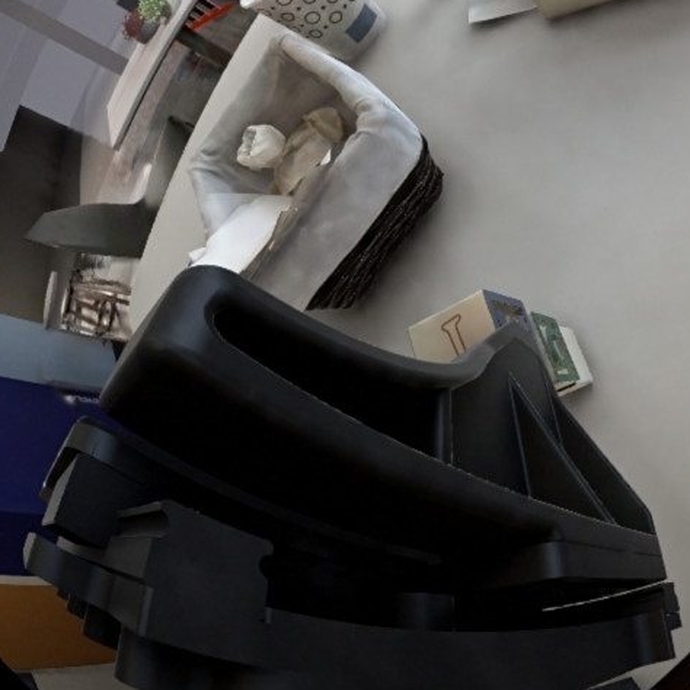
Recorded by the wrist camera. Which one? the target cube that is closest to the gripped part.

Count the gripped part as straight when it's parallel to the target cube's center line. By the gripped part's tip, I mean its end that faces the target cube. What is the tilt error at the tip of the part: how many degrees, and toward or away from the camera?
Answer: 2° toward the camera

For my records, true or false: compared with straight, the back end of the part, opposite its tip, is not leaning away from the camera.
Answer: False

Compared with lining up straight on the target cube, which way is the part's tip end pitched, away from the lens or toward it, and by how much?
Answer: Toward the lens, 2°

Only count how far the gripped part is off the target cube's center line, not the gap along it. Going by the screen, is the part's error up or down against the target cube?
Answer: The error is up on the screen.

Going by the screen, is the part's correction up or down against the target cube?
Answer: The correction is down on the screen.

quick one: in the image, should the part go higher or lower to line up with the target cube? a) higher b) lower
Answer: b
